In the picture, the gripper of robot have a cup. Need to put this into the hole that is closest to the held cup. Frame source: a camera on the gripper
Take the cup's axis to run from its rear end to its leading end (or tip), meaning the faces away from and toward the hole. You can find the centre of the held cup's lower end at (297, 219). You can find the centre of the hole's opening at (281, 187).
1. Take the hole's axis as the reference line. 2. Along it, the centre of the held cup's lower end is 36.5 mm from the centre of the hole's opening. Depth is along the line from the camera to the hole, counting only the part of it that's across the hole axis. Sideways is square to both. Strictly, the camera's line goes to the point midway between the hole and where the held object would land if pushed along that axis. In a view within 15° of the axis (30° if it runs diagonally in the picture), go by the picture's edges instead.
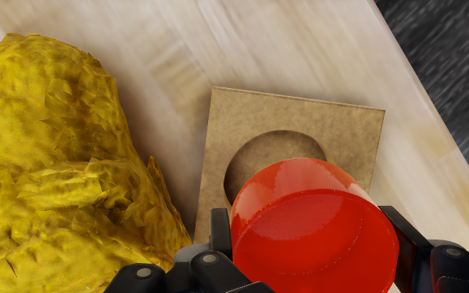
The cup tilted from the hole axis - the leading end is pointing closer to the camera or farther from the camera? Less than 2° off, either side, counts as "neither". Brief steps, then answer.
If it were straight, the cup would be seen about 24° from end-on
It's seen about 33° from end-on
Its rear end leans 33 - 24 = 9° farther from the camera, so its leading end points closer to the camera
So: closer
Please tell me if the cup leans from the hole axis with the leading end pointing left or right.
right
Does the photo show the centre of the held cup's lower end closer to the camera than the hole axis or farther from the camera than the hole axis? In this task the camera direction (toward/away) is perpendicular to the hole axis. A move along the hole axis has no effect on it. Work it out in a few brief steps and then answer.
Leading end at (297, 219), hole at (281, 187)
Gap along the axis ≈ 36.5 mm
Pushed straight in, it lands at (284, 194)
Its miss has a component of 7.1 px farther from the camera
Scale that way ≈ 1.79 px/mm
Offset = 7.1 / 1.79 = 4.0 mm
So: farther
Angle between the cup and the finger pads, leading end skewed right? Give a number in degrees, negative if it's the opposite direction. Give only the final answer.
1
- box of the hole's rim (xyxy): [223, 130, 339, 242]
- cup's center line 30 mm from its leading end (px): (312, 261)
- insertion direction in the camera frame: [-0.04, -0.18, 0.98]
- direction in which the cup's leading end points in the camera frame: [-0.03, -0.35, 0.94]
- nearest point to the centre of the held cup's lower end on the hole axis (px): (294, 211)
